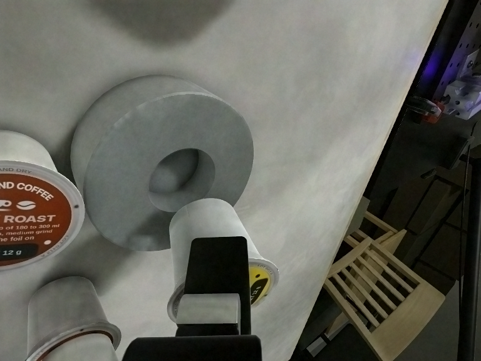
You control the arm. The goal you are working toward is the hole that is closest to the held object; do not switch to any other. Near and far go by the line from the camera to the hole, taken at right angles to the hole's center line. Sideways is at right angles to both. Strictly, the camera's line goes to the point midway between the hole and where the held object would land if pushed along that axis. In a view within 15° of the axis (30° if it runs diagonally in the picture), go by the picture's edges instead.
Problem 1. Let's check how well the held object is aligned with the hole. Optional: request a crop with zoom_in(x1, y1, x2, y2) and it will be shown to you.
zoom_in(110, 110, 280, 280)
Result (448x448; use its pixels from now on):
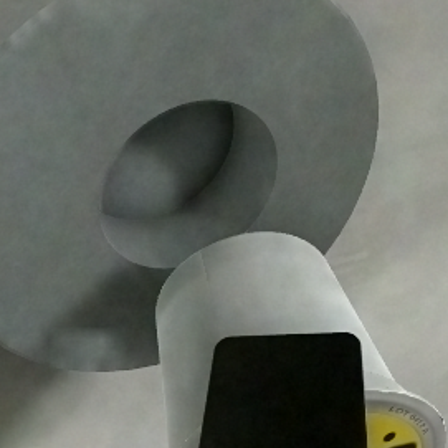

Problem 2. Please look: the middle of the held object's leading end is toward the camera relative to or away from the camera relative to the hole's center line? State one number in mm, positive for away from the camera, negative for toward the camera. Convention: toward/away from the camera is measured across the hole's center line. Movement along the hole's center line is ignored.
16.4

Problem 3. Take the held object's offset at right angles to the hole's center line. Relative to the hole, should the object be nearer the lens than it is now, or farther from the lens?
Nearer

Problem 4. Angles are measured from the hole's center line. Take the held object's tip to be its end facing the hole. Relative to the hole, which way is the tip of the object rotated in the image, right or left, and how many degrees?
Right, 15.7 degrees

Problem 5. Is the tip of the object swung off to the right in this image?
Yes.
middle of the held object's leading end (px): (245, 295)
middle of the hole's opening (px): (194, 188)
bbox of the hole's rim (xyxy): [99, 99, 277, 268]
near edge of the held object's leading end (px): (202, 245)
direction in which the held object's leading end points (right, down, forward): [-0.33, -0.61, 0.72]
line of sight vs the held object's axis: 48.6°
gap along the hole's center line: 17.9 mm
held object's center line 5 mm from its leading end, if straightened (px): (256, 310)
